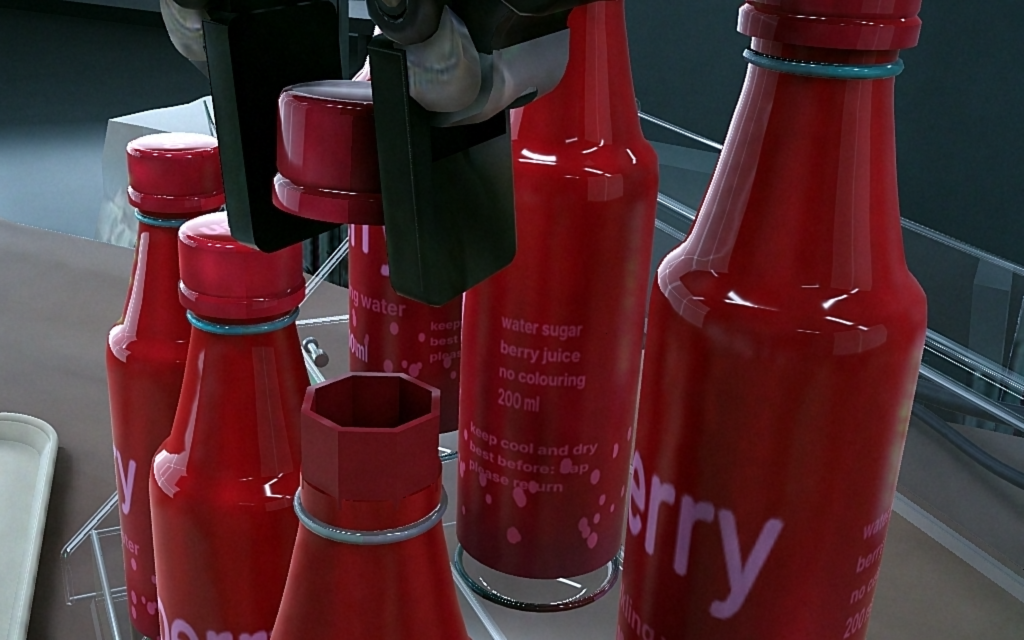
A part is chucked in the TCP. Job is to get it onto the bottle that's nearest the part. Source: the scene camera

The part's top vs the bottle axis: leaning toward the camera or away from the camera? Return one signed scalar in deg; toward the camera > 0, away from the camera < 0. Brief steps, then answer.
If it were straight, the part would be seen about 74° from end-on
It's seen about 78° from end-on
Its top leans 78 - 74 = 4° away from the camera, so its bottom points toward the camera
=> -4

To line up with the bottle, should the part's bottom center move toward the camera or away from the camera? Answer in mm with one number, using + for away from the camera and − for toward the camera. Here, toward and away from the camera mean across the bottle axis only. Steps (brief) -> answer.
Bottom at [367, 203], bottle at [372, 400]
Gap along the axis ≈ 33.3 mm
Pushed straight on, it lands at [367, 396]
Its miss has a component of 4.3 px away from the camera
Scale that way ≈ 2.62 px/mm
Offset = 4.3 / 2.62 = 1.6 mm
=> -1.6

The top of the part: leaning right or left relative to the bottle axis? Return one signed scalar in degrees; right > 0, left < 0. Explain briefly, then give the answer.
Bottom at [367, 203]
10 mm back along its center line: [370, 139]
If it were straight, that would be at [368, 140]
The difference has a component of 2.2 px right
At about 6.57 px/mm, that's 2.2 / 6.57 = 0.3 mm
Its top leans asin(0.3 / 10) = 2° that way, so its bottom points left
=> 2
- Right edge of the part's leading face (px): [461, 208]
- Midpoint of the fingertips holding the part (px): [372, 247]
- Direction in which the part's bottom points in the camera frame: [-0.07, 0.95, 0.30]
